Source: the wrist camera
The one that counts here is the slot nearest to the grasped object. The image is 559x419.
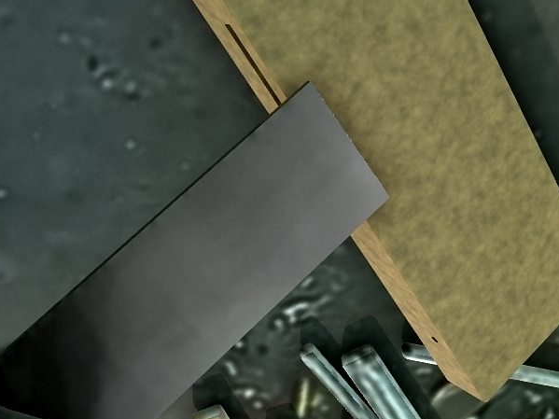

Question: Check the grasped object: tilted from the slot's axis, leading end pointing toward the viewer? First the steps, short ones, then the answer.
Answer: If it were straight, the grasped object would be seen about 70° from end-on
It's seen about 71° from end-on
Its tail end leans 71 - 70 = 1° away from the viewer, so its leading end points toward the viewer
=> Yes
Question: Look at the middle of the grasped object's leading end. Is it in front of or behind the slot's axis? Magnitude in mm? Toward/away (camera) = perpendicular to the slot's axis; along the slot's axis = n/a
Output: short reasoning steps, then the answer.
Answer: Leading end at (350, 140), slot at (265, 83)
Gap along the axis ≈ 0.8 mm
Pushed straight in, it lands at (354, 137)
Its miss has a component of 30.3 px toward the viewer
Scale that way ≈ 2.13 px/mm
Offset = 30.3 / 2.13 = 14.2 mm
=> In front, 14.2 mm
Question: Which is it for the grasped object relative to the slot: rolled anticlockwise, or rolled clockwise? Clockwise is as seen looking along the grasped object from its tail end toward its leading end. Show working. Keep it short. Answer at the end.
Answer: Across its leading end, its midline runs from (309, 80) to (388, 196)
Matched to the slot, that would run from (311, 80) to (385, 195)
So it's rolled about 4° anticlockwise
=> Anticlockwise
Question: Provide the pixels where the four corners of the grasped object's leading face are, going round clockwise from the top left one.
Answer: (307, 80), (310, 80), (390, 197), (386, 196)
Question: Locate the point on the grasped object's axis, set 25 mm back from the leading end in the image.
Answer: (228, 252)
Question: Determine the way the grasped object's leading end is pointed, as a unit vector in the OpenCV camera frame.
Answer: [0.73, -0.66, 0.18]
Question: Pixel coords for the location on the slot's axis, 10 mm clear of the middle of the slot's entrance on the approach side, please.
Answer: (221, 121)
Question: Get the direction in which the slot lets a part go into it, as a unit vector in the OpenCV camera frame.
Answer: [0.72, -0.66, 0.21]
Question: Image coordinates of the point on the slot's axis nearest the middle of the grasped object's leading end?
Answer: (262, 86)
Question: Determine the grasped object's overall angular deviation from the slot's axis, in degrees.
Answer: 2°
